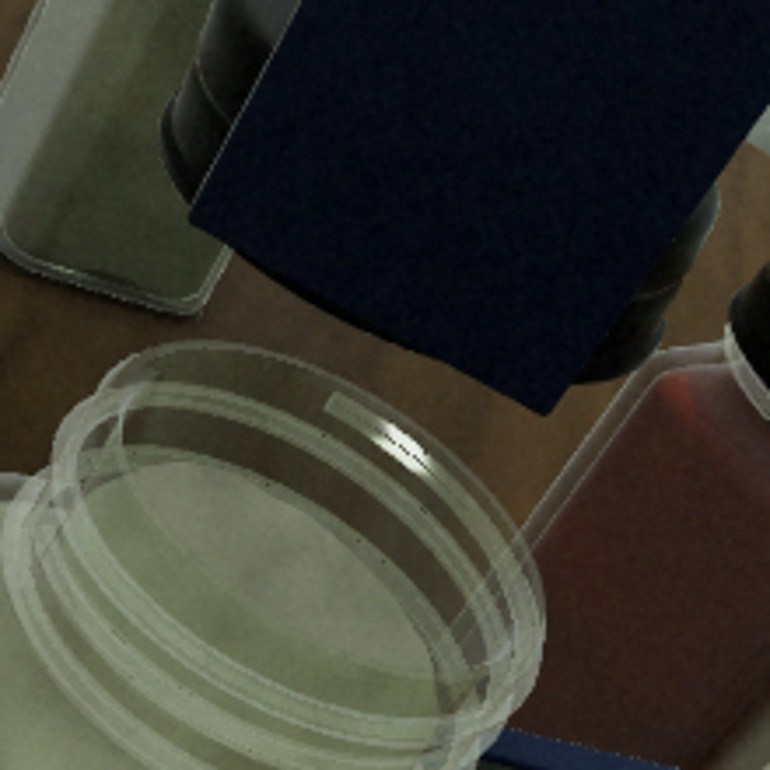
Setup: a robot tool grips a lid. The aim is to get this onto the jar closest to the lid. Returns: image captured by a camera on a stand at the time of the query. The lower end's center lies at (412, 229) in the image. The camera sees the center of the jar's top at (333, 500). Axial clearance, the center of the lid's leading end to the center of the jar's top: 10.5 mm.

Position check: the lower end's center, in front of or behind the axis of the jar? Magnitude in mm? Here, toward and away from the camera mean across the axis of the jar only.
23.4 mm behind

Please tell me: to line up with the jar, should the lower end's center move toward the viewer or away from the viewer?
toward

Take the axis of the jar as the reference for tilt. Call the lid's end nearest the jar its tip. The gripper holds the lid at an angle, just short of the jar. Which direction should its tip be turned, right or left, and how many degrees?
Left, 7 degrees

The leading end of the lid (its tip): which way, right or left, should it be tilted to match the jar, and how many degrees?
Left, 7°
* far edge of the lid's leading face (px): (465, 151)
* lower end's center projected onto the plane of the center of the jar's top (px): (346, 335)
